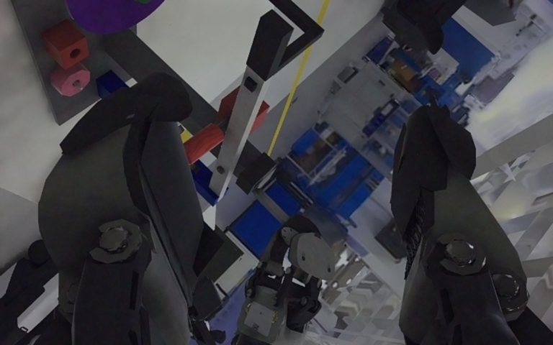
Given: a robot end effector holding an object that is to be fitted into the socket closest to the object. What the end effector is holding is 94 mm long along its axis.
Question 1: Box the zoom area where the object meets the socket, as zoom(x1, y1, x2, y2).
zoom(200, 140, 300, 240)
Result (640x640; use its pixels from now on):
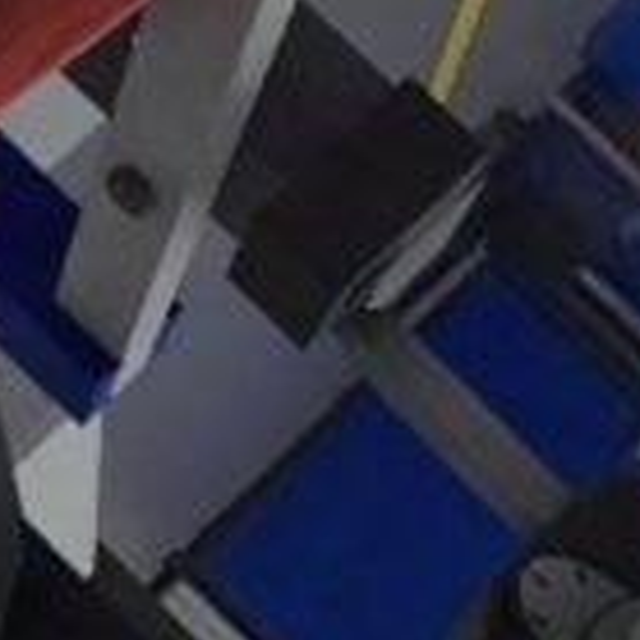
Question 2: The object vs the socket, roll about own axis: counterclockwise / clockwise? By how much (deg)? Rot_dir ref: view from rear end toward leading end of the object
Unclear from this view: probably between 20° clockwise and 22° counterclockwise. I'd look again from closer, or from another side.
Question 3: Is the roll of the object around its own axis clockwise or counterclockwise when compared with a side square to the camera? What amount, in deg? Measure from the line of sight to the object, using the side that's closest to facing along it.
Unclear from this view: somewhere between 35° clockwise and 8° counterclockwise. A closer look or another angle would help.
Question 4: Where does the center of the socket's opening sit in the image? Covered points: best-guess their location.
(372, 275)
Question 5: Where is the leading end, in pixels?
(352, 320)
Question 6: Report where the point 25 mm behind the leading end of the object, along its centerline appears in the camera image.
(451, 419)
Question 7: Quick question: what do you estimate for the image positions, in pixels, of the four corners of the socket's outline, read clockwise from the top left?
(357, 284), (403, 240), (388, 266), (342, 309)
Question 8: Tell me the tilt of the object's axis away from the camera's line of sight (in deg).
83
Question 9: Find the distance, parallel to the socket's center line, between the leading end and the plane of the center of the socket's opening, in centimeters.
0.2 cm
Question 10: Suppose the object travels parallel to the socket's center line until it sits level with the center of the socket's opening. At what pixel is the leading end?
(342, 310)
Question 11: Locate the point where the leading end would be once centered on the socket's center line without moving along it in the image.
(382, 284)
